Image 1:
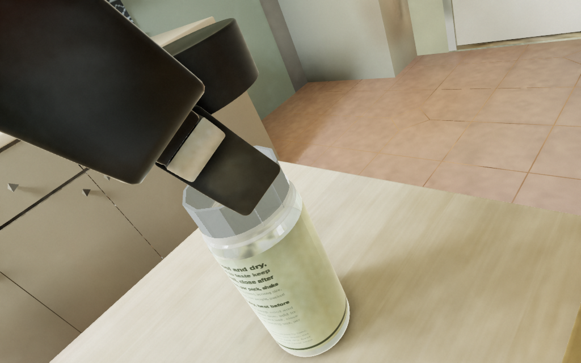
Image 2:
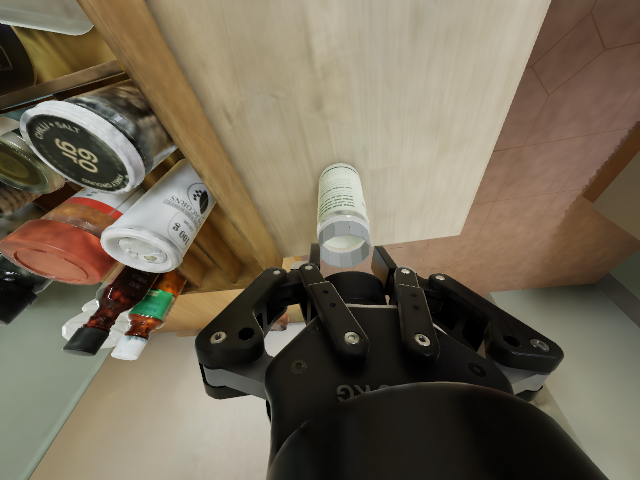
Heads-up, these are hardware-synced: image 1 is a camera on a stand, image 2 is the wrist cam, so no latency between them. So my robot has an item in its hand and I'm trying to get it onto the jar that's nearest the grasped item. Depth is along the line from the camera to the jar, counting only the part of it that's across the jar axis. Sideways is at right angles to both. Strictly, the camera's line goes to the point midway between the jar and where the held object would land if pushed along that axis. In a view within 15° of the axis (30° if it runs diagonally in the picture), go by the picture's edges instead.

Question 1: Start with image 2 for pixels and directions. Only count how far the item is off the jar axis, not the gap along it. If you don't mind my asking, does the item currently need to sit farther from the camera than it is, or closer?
closer

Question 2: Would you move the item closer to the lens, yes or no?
Yes
